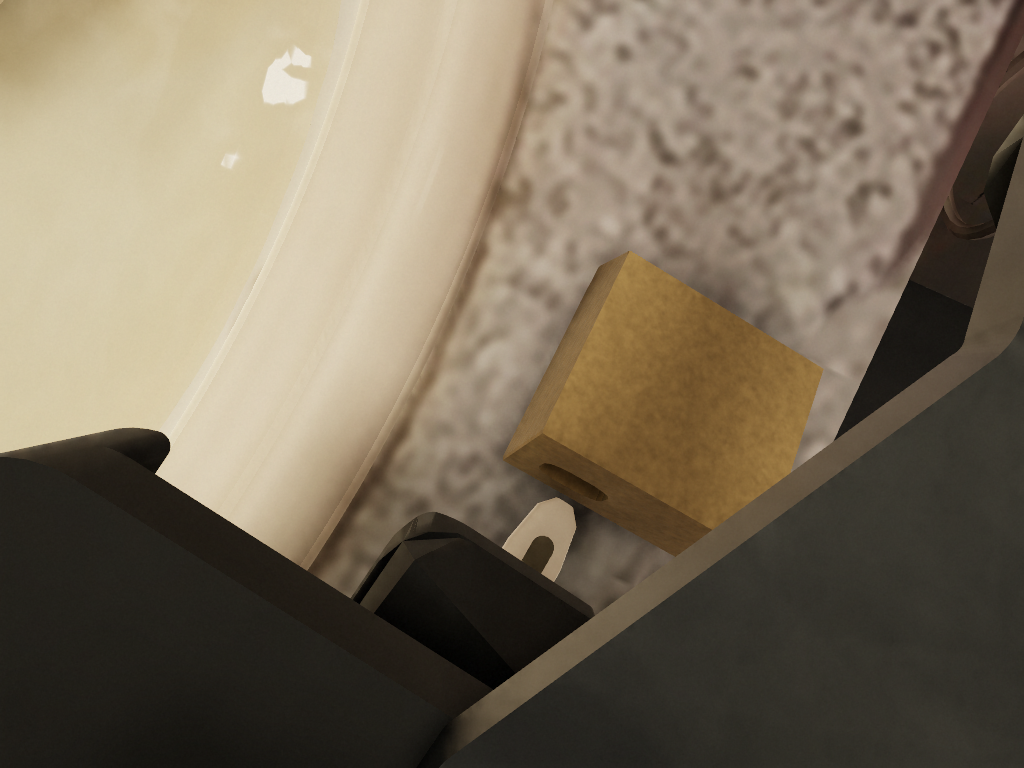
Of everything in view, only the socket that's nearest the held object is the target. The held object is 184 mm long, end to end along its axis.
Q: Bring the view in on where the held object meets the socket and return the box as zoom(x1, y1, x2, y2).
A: zoom(500, 430, 650, 580)
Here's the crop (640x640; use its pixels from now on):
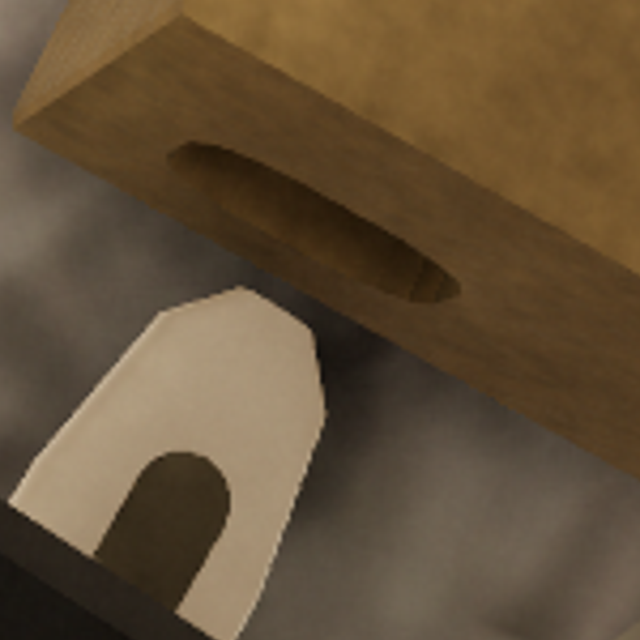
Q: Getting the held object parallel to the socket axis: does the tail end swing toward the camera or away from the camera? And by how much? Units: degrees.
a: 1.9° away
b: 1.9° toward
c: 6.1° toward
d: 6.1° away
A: c
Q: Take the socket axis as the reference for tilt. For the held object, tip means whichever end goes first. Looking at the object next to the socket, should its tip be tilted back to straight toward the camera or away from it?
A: Its tip should be tilted back away from the camera.
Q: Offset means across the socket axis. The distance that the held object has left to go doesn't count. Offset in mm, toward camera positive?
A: -7.3 mm
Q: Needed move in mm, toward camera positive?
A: 7.3 mm
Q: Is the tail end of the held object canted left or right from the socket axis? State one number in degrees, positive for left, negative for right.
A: 6.0
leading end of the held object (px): [274, 310]
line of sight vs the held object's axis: 81.1°
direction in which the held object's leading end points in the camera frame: [0.52, -0.81, 0.26]
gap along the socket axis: 2.5 mm
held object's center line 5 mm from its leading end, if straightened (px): [232, 404]
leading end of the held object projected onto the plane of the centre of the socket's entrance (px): [294, 265]
